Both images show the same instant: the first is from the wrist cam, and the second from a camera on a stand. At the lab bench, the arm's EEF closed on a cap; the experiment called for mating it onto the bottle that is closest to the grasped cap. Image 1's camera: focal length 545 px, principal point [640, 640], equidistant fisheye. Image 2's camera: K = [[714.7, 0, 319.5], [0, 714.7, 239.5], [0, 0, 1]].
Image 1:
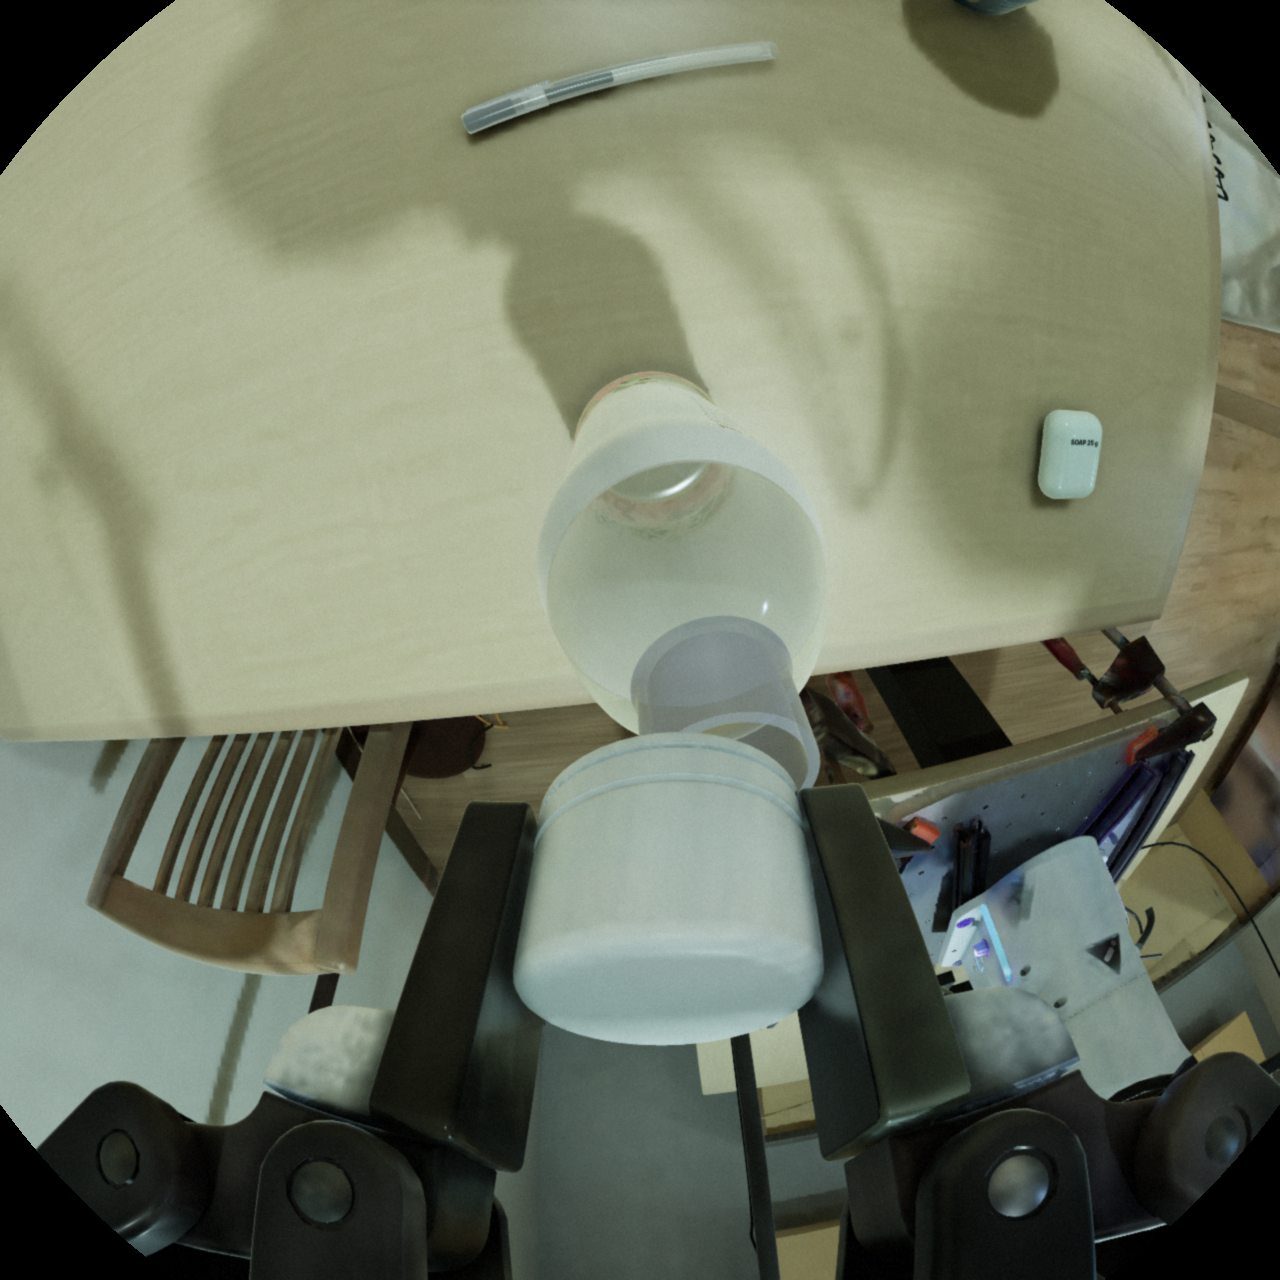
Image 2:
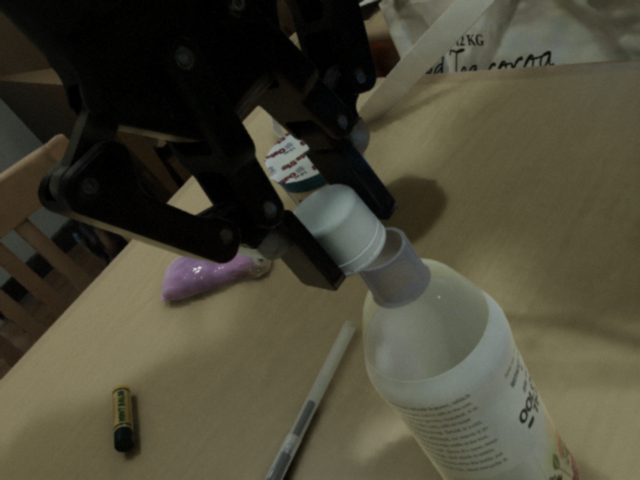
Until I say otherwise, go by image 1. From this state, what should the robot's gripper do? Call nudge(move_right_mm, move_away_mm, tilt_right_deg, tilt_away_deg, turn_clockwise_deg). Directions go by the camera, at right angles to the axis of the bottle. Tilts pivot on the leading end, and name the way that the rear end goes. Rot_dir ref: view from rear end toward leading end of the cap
nudge(8.6, 3.3, 3, 3, 0)

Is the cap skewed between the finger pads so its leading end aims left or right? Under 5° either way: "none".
none
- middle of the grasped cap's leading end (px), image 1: [670, 825]
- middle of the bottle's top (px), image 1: [731, 782]
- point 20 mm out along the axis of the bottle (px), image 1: [758, 911]
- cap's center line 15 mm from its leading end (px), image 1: [673, 934]
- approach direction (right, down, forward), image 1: [-0.04, -0.55, 0.84]
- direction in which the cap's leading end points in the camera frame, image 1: [0.02, -0.51, 0.86]
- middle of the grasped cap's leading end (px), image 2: [352, 249]
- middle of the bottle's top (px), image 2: [377, 248]
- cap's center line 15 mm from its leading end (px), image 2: [333, 224]
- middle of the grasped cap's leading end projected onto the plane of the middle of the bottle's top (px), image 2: [361, 263]
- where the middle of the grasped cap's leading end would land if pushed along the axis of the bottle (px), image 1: [665, 776]

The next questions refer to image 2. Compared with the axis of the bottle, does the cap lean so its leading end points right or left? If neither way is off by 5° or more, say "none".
none

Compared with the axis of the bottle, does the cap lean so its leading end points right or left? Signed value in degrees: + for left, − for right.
-4
